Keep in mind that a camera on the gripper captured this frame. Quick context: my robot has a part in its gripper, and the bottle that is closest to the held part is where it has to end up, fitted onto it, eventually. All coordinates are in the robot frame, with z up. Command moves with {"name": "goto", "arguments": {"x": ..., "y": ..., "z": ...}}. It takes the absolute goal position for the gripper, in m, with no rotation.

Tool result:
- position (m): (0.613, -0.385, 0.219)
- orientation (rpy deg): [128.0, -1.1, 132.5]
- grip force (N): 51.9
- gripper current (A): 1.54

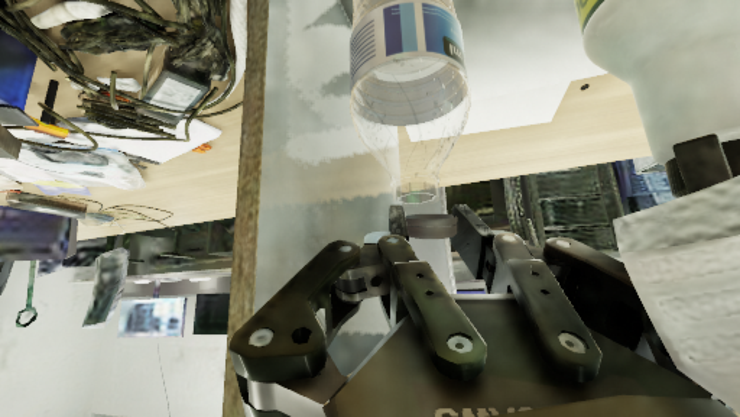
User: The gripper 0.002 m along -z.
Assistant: {"name": "goto", "arguments": {"x": 0.613, "y": -0.385, "z": 0.217}}
